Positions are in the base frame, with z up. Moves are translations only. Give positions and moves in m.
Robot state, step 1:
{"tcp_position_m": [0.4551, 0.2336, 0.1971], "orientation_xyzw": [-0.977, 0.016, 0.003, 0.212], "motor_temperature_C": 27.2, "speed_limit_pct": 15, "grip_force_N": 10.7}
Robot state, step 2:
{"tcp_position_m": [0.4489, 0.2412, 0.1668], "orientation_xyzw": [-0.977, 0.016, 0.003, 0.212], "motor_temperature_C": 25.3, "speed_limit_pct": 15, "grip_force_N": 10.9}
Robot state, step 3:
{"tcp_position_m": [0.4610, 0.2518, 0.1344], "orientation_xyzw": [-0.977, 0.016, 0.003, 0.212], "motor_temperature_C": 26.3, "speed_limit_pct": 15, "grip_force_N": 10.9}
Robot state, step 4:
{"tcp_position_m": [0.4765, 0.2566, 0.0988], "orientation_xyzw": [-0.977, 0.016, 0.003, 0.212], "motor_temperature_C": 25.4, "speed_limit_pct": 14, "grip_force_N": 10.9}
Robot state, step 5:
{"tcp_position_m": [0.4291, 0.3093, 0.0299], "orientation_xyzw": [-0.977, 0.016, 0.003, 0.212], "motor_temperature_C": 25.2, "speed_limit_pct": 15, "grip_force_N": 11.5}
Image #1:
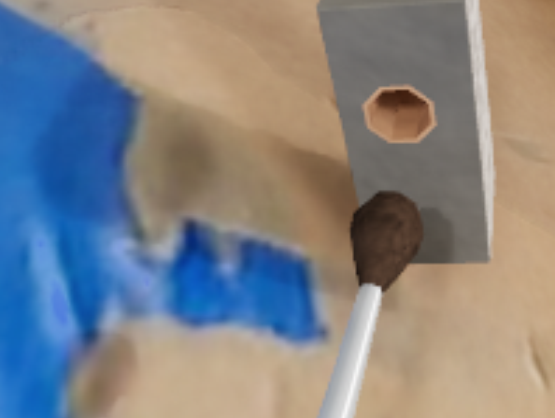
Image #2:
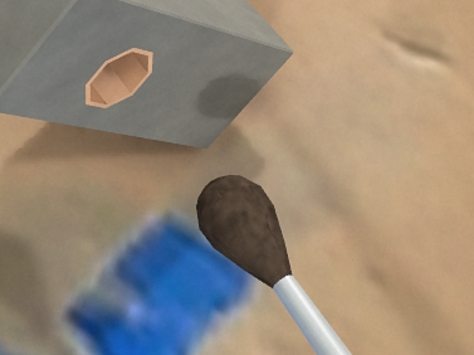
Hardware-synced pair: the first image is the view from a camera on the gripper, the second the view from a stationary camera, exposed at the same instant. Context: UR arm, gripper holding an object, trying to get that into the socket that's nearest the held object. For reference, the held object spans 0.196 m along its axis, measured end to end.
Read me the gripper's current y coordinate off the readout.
0.3093 m
